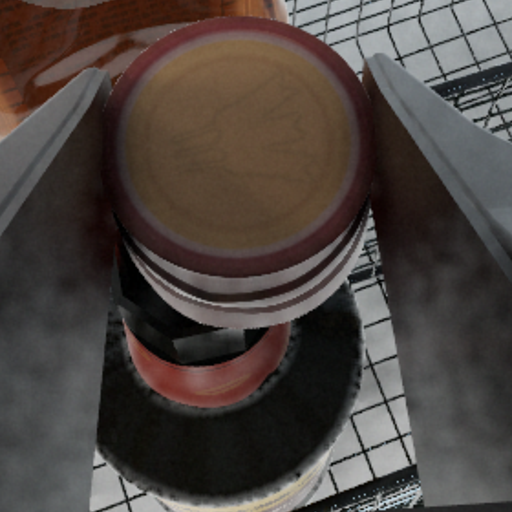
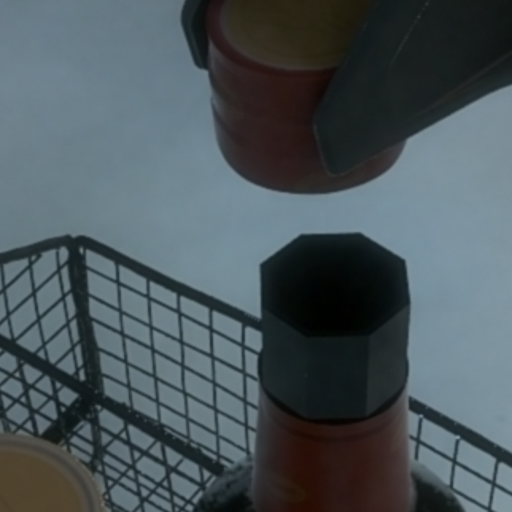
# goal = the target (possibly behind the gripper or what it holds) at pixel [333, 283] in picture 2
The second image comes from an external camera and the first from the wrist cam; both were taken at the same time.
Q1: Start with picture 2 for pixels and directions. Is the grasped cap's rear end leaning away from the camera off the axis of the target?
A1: no
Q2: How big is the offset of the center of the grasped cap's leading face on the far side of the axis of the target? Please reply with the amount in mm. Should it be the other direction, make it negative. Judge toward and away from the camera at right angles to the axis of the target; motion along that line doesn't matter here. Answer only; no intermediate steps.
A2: +8
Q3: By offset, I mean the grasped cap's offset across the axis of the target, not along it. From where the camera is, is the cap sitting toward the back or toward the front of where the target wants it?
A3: back
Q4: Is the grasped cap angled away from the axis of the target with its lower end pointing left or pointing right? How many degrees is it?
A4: right, 1 degree
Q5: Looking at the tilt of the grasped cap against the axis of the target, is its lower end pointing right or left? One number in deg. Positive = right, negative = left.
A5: +1
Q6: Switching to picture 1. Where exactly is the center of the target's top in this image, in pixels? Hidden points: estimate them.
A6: (192, 249)
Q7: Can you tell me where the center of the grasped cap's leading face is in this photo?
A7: (245, 210)
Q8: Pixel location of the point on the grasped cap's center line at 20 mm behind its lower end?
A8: (239, 153)
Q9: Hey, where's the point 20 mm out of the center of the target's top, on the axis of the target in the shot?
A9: (182, 210)
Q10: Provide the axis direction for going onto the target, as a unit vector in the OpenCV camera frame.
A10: [-0.03, 0.38, 0.92]
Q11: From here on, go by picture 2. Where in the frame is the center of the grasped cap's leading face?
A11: (312, 134)
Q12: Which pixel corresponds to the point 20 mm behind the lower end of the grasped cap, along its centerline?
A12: (309, 36)
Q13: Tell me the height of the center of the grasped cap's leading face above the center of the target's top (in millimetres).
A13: 26 mm
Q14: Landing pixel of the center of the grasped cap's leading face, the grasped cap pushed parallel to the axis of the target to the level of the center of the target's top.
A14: (312, 250)
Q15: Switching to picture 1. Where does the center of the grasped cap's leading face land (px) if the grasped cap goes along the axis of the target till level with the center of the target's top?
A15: (249, 260)
